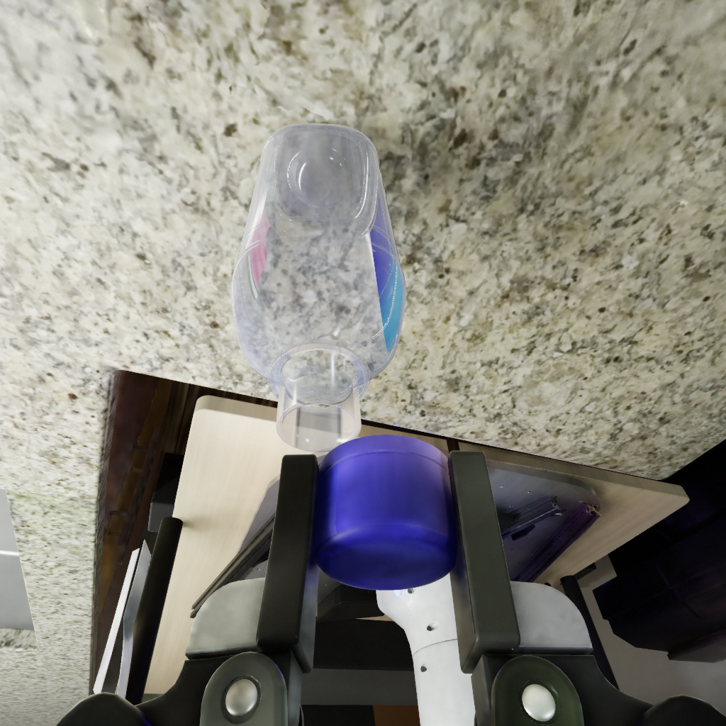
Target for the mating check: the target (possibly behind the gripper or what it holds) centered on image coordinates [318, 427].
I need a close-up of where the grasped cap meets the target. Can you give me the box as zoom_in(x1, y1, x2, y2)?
zoom_in(230, 200, 590, 560)
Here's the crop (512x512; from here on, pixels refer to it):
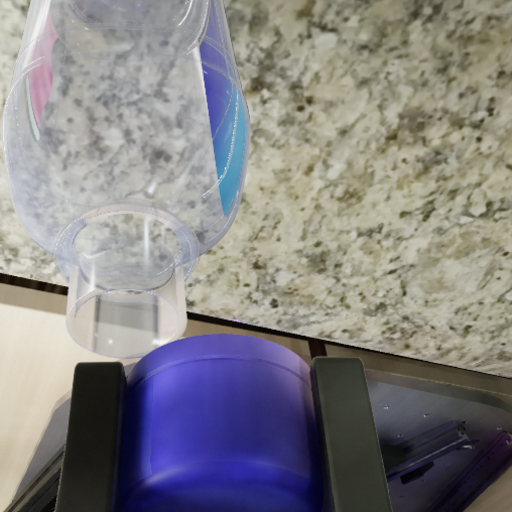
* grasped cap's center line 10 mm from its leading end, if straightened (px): [225, 446]
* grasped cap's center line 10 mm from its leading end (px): [221, 446]
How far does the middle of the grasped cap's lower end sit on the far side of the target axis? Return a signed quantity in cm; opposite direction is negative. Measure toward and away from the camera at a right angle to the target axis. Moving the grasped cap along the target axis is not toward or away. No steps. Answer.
-1.6
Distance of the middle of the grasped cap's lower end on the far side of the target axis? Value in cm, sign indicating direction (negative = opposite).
-1.6
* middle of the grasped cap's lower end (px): [219, 389]
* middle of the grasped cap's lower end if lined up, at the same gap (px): [124, 443]
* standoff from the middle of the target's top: 2.7 cm
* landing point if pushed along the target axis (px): [207, 268]
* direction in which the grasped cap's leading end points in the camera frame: [0.01, -0.70, 0.72]
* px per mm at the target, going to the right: 4.8
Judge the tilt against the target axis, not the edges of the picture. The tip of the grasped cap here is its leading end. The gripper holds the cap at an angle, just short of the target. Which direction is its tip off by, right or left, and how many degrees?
Right, 3.4 degrees
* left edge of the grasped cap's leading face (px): [125, 389]
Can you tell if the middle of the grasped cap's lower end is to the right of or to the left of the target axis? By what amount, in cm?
right, 1.7 cm
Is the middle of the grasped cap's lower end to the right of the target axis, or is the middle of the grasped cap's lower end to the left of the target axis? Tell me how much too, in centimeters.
right, 1.7 cm
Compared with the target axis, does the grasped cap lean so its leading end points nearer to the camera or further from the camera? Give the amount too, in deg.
further, 0.5°
